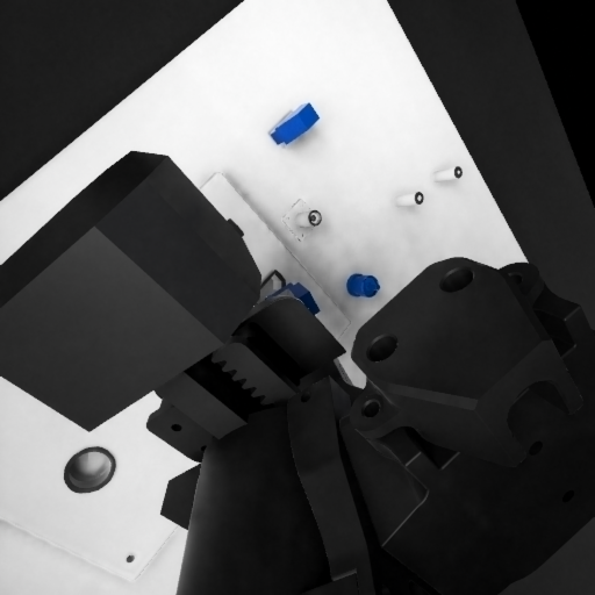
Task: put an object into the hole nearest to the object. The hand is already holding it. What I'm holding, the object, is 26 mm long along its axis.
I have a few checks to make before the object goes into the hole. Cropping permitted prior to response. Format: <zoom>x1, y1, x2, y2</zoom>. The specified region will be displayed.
<zoom>200, 230, 320, 350</zoom>
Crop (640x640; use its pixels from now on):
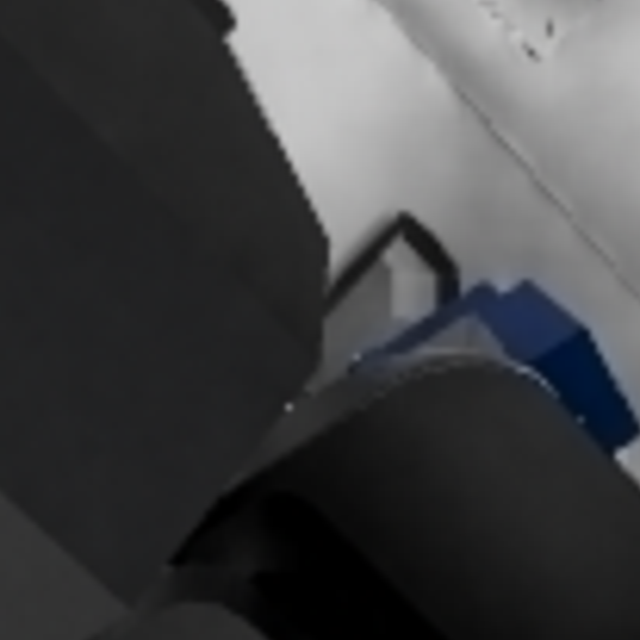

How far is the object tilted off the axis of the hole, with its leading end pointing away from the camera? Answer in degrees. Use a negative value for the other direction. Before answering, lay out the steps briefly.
Leading end at (434, 356)
10 mm back along its center line: (464, 388)
If it were straight, that would be at (482, 365)
The difference has a component of 11.1 px toward the camera
At about 9.19 px/mm, that's 11.1 / 9.19 = 1.2 mm
Its tail end leans asin(1.2 / 10) = 7° that way, so its leading end points away from the camera
Final answer: +7

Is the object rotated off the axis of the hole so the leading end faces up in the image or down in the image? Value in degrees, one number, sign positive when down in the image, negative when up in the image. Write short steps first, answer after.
Leading end at (434, 356)
10 mm back along its center line: (464, 388)
If it were straight, that would be at (482, 365)
The difference has a component of 25.4 px down in the image
At about 10.48 px/mm, that's 25.4 / 10.48 = 2.4 mm
Its tail end leans asin(2.4 / 10) = 14° that way, so its leading end points up in the image
Final answer: -14

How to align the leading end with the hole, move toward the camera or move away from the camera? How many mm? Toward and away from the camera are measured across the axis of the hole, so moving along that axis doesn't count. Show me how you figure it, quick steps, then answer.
Leading end at (434, 356), hole at (374, 332)
Gap along the axis ≈ 6.1 mm
Pushed straight in, it lands at (407, 351)
Its miss has a component of 35.1 px away from the camera
Scale that way ≈ 8.84 px/mm
Offset = 35.1 / 8.84 = 4.0 mm
Final answer: 4.0 mm toward

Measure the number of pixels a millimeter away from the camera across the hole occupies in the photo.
8.9

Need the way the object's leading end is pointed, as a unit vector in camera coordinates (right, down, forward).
[-0.33, -0.30, 0.90]

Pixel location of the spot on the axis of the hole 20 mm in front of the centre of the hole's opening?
(468, 349)
